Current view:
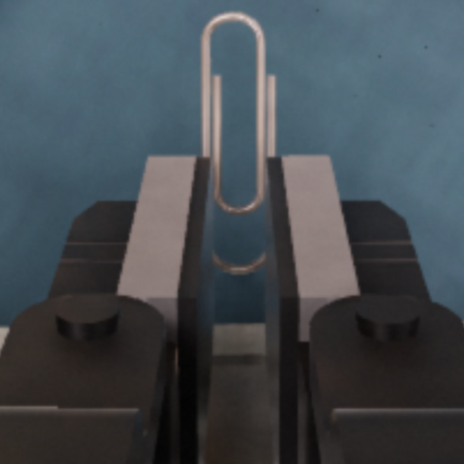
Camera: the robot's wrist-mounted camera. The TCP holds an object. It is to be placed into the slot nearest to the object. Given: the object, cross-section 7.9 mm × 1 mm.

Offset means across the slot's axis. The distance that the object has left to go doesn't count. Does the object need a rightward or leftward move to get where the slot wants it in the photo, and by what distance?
Leftward, 1.7 mm
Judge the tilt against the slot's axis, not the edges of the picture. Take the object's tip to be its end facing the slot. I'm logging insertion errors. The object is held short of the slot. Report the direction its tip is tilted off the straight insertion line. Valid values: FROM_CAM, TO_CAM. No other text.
TO_CAM
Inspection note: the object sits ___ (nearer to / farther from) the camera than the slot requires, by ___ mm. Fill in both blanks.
Farther from, 1.6 mm
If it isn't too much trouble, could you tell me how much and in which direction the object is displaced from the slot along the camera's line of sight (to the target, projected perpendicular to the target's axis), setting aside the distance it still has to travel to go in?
1.6 mm away from the camera
